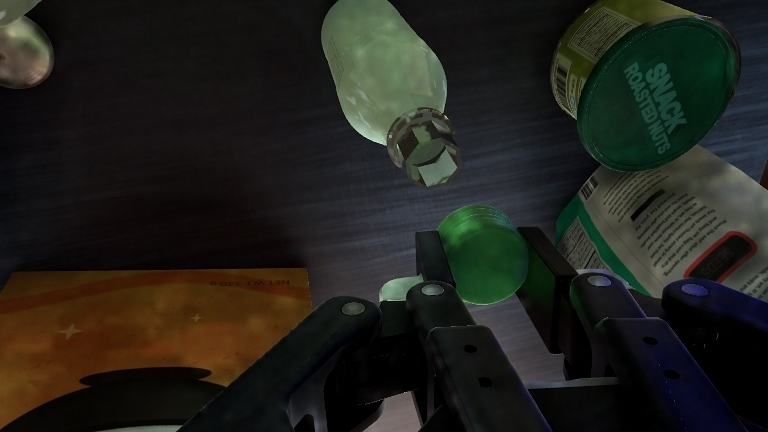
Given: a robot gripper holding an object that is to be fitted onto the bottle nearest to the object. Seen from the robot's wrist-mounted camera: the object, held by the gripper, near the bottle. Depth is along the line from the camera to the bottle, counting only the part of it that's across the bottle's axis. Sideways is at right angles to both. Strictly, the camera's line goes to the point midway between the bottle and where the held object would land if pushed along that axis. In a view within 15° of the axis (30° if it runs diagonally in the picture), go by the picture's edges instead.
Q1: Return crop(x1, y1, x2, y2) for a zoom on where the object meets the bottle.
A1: crop(330, 70, 580, 320)
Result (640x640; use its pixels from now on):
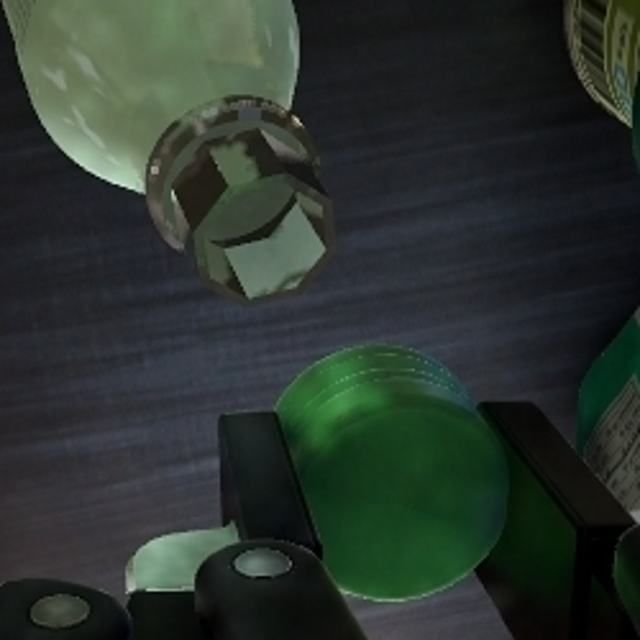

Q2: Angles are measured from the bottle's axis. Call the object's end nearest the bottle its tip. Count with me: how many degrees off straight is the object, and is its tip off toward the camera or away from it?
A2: 15 degrees, away from the camera.

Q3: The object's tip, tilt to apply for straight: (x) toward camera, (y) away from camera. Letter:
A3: x

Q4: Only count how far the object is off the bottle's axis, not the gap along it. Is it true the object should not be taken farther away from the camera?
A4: Yes
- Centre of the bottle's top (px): (265, 242)
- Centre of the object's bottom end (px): (367, 439)
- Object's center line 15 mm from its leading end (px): (395, 492)
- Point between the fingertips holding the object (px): (373, 476)
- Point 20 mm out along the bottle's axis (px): (307, 318)
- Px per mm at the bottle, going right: 7.5
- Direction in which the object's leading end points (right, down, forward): [-0.06, -0.35, 0.93]
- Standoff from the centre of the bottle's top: 30.8 mm
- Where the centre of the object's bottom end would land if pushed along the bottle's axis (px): (296, 310)
